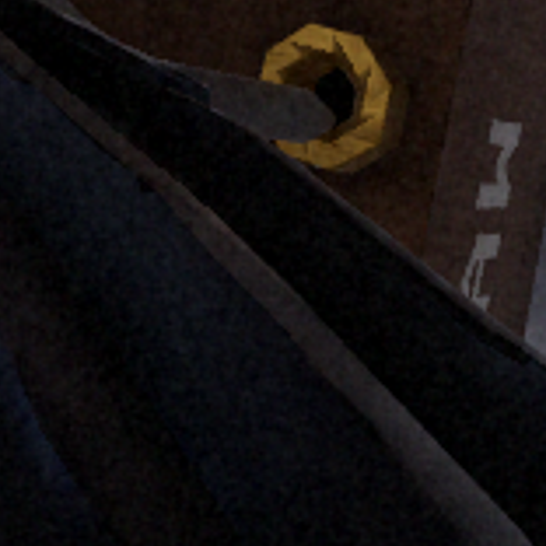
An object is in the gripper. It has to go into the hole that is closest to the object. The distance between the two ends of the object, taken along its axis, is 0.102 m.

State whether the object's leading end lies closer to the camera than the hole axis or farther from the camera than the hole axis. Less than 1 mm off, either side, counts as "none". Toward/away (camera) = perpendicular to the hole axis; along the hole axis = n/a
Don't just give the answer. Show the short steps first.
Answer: Leading end at (327, 119), hole at (321, 95)
Gap along the axis ≈ 2.6 mm
Pushed straight in, it lands at (334, 120)
Its miss has a component of 15.1 px closer to the camera
Scale that way ≈ 8.29 px/mm
Offset = 15.1 / 8.29 = 1.8 mm
=> Closer

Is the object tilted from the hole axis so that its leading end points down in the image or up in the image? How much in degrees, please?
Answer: 1° down

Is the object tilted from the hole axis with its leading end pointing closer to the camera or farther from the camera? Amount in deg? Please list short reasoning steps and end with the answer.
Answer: If it were straight, the object would be seen about 17° from end-on
It's seen about 26° from end-on
Its rear end leans 26 - 17 = 9° farther from the camera, so its leading end points closer to the camera
=> 9° closer
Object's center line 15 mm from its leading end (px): (265, 109)
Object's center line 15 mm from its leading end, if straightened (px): (285, 114)
